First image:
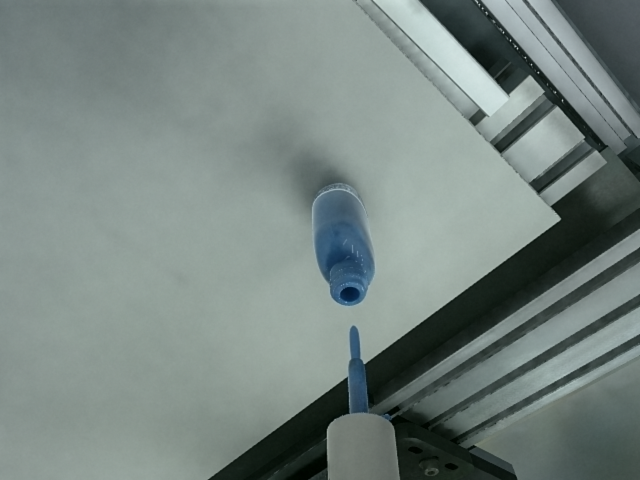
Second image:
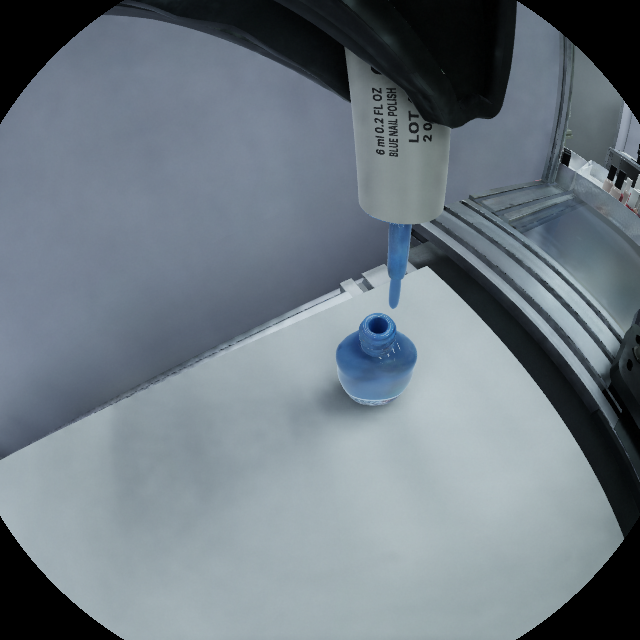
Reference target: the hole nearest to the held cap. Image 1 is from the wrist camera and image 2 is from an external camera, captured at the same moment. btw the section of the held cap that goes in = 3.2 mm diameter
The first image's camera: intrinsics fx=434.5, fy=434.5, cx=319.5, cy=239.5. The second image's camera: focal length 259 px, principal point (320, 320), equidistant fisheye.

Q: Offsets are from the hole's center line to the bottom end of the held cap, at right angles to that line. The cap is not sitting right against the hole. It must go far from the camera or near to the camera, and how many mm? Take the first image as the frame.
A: Near to the camera, by 4 mm.
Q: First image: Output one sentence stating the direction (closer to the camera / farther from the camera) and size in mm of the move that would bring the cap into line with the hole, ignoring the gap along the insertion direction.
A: Move it 4 mm closer to the camera.
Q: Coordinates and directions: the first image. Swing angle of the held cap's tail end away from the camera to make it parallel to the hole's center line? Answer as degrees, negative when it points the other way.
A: -1
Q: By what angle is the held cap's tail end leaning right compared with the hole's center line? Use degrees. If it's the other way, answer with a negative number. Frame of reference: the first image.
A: -2
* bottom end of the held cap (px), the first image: (353, 326)
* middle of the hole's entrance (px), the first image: (349, 294)
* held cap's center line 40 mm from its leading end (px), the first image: (362, 454)
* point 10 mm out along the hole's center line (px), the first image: (352, 316)
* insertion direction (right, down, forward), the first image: [-0.03, -0.58, 0.81]
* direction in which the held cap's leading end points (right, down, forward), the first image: [0.01, -0.60, 0.80]
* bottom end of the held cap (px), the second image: (393, 307)
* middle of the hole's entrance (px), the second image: (378, 325)
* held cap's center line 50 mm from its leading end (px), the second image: (402, 123)
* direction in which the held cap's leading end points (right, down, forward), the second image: [0.16, 0.56, 0.81]
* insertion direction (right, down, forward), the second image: [0.15, 0.60, 0.79]
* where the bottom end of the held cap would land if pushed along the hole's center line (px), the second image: (390, 327)
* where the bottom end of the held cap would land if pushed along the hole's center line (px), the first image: (350, 303)
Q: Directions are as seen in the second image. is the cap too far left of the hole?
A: no
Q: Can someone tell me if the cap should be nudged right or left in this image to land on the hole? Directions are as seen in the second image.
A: It should be nudged left.
